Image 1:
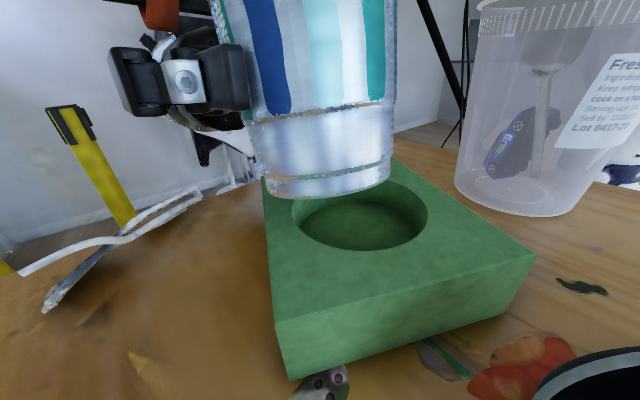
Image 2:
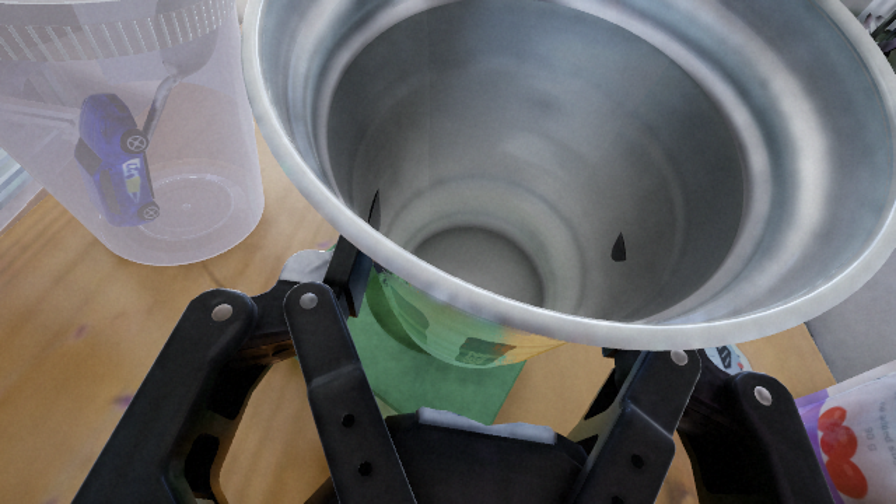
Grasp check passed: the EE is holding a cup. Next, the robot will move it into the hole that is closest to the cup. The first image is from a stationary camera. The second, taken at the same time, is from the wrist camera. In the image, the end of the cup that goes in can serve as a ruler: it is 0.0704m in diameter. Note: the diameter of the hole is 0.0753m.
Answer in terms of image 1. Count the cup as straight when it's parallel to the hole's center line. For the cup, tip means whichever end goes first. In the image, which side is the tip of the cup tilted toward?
Right
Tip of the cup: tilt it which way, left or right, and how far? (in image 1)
6.6° to the left
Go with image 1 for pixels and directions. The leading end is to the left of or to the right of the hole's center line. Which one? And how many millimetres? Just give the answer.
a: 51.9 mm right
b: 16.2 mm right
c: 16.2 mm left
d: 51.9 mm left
c
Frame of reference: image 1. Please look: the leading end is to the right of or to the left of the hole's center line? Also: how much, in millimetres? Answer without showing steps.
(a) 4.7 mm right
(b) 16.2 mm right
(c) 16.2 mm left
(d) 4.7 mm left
c
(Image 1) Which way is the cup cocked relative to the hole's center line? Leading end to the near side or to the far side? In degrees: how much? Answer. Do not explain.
12.6 degrees to the near side
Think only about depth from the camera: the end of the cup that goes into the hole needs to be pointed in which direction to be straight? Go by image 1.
Away from the camera
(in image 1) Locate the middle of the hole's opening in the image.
(357, 204)
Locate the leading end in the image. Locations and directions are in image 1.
(327, 179)
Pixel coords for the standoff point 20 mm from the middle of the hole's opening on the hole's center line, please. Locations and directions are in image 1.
(358, 173)
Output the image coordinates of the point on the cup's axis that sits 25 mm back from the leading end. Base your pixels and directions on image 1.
(321, 132)
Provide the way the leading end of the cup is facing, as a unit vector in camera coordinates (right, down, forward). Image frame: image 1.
[0.15, 0.94, 0.31]
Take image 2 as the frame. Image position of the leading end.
(470, 291)
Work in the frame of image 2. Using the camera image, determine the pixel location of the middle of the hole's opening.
(442, 284)
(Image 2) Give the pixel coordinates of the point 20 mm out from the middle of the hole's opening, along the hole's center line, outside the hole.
(450, 260)
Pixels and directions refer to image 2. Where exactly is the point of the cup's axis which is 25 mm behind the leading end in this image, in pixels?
(479, 270)
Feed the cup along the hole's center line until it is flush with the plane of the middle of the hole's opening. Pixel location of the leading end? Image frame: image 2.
(462, 308)
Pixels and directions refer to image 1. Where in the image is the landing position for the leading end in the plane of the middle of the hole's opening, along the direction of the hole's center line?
(328, 204)
